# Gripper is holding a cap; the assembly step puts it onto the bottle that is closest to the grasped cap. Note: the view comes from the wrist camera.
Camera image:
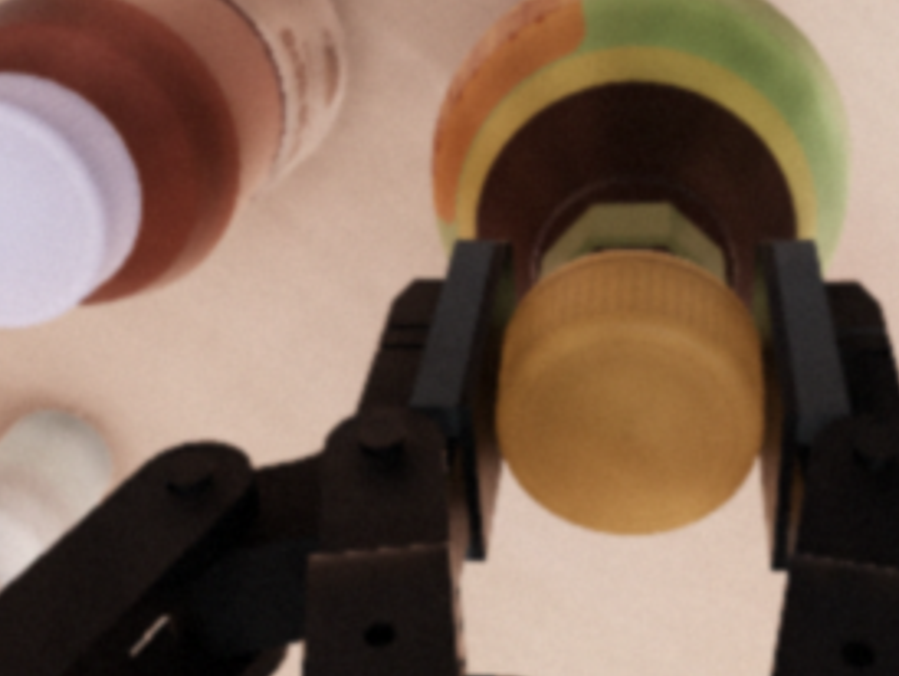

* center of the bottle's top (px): (631, 323)
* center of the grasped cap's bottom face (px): (630, 360)
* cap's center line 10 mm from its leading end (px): (629, 404)
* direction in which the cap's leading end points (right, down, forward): [0.12, -0.50, 0.86]
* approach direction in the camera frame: [0.12, -0.40, 0.91]
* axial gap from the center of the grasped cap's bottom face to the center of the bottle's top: 11 mm
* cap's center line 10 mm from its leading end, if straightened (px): (629, 396)
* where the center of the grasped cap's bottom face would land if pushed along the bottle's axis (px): (631, 326)

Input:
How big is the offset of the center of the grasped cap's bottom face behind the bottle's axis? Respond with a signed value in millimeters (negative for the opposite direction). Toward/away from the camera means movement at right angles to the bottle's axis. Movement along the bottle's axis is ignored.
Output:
0

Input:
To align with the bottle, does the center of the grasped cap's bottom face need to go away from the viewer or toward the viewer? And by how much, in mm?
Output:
0 mm

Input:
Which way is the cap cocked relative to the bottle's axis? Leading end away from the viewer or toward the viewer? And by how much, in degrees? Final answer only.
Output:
6.1 degrees toward

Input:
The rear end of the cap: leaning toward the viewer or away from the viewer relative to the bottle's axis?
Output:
away
